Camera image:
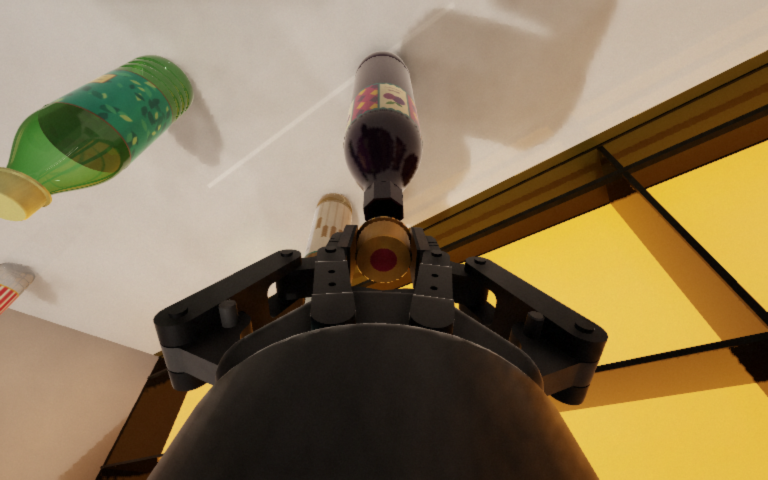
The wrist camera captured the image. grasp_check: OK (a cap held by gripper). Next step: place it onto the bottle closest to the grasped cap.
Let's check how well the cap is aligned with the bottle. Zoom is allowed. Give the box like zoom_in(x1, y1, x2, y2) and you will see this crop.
zoom_in(310, 180, 450, 320)
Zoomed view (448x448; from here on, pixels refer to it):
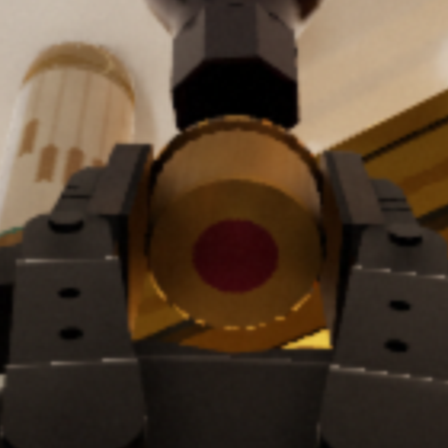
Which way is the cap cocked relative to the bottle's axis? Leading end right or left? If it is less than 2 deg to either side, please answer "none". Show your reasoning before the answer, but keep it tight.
Leading end at (235,200)
10 mm back along its center line: (235,227)
If it were straight, that would be at (235,242)
The difference has a component of 0.2 px right
At about 5.78 px/mm, that's 0.2 / 5.78 = 0.0 mm
Its back end leans asin(0.0 / 10) = 0° that way
=> none
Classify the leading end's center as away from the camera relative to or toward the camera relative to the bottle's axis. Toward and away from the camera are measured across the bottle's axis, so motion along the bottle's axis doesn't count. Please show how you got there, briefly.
Leading end at (235,200), bottle at (236,107)
Gap along the axis ≈ 20.9 mm
Pushed straight on, it lands at (235,122)
Its miss has a component of 15.0 px away from the camera
Scale that way ≈ 3.84 px/mm
Offset = 15.0 / 3.84 = 3.9 mm
=> away
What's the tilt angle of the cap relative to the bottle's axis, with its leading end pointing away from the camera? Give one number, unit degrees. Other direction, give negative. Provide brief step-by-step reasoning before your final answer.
Leading end at (235,200)
10 mm back along its center line: (235,227)
If it were straight, that would be at (235,242)
The difference has a component of 12.7 px toward the camera
At about 3.8 px/mm, that's 12.7 / 3.8 = 3.3 mm
Its back end leans asin(3.3 / 10) = 19° that way, so its leading end points away from the camera
=> 19
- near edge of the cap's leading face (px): (235,115)
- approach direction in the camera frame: [0.00, -0.72, 0.69]
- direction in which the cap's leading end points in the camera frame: [0.00, -0.45, 0.89]
